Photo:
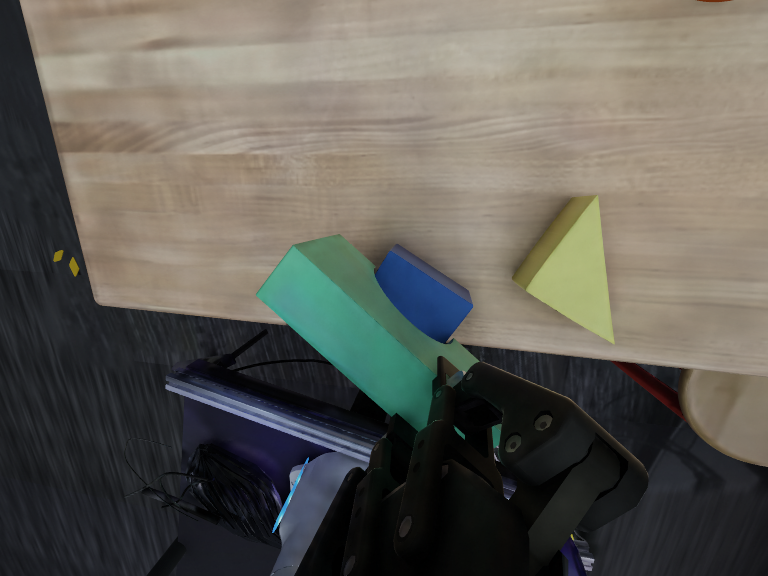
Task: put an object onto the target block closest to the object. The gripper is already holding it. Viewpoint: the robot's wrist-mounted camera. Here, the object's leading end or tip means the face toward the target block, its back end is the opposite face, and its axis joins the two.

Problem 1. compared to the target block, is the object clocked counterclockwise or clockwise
clockwise
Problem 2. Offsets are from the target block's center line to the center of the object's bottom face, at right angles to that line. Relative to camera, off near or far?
Far
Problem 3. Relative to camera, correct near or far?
Near
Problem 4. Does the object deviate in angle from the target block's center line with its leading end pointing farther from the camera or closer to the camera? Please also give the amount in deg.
Farther, 1°
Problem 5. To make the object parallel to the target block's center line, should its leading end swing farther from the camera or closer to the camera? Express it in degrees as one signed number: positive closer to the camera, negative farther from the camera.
1
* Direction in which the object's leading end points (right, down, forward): [0.18, -0.25, 0.95]
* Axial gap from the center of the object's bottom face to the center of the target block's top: 3 mm
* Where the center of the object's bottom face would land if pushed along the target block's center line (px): (399, 316)
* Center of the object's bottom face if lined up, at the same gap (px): (404, 318)
